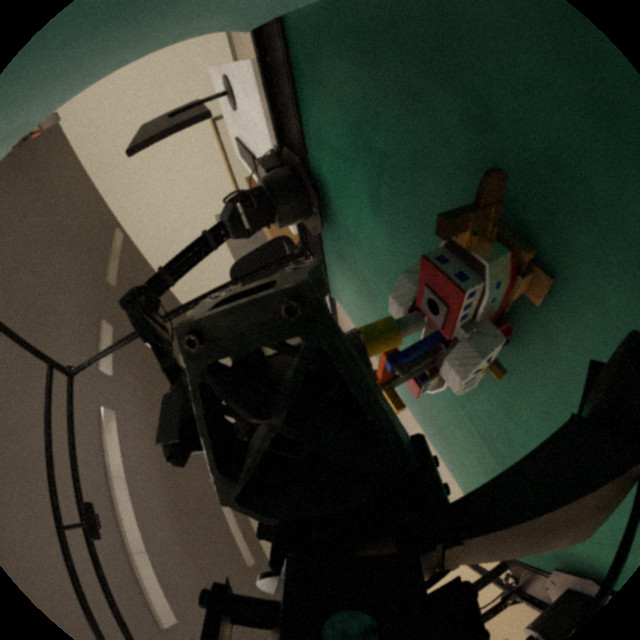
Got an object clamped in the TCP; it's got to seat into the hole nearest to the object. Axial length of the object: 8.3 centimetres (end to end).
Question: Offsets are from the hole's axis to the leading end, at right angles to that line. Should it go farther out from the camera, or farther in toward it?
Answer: Farther out from the camera, 7.6 mm.

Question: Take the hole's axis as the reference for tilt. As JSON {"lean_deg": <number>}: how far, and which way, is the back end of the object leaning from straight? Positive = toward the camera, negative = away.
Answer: {"lean_deg": -8}

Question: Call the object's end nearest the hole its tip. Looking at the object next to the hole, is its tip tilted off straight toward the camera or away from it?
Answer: Its tip is tilted off toward the camera.

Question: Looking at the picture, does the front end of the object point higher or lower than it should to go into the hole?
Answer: lower

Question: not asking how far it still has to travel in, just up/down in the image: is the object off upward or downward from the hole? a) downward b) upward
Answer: a

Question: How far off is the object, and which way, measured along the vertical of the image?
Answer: 4.0 mm toward the bottom

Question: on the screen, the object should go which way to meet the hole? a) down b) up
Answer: b
